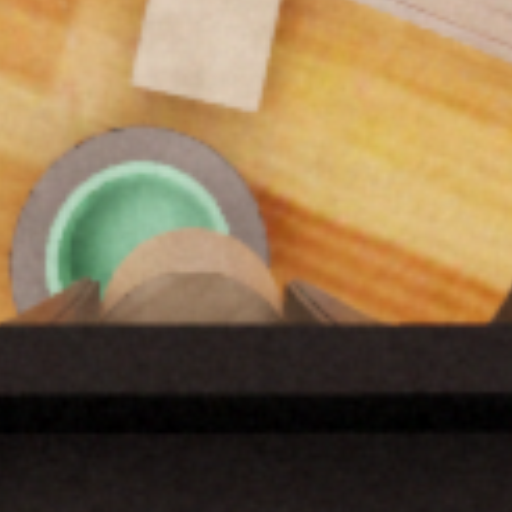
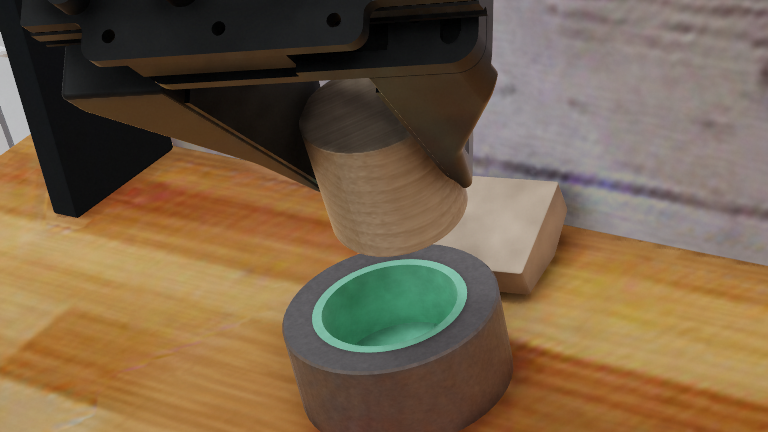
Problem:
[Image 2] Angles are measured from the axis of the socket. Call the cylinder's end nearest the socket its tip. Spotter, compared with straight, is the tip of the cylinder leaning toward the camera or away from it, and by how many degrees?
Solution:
Away from the camera, 9°
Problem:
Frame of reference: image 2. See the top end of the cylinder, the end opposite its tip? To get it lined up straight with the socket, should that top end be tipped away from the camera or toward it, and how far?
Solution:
Away from the camera, 9 degrees.
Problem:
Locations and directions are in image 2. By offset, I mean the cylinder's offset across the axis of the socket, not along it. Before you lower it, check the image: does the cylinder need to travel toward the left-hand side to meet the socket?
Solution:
Yes
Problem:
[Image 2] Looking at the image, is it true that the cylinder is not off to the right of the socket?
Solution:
No
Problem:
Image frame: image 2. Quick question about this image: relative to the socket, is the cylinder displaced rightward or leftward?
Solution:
It's displaced rightward.
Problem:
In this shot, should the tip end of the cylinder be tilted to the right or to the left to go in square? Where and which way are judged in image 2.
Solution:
It should be tilted to the left.
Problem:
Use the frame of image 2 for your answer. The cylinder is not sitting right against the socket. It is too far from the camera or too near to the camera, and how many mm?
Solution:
Too near to the camera, by 11 mm.
